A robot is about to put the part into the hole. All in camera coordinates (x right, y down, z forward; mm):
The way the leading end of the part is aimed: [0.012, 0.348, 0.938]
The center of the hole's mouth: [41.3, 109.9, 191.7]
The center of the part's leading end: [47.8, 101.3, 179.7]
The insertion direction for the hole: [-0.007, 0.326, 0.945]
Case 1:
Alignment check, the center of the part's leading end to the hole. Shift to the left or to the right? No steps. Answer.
left

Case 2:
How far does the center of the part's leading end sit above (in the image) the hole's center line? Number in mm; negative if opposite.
4.2

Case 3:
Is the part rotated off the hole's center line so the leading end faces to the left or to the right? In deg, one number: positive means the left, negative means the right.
-1

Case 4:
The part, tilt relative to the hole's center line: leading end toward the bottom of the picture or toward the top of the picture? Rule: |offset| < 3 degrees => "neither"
neither
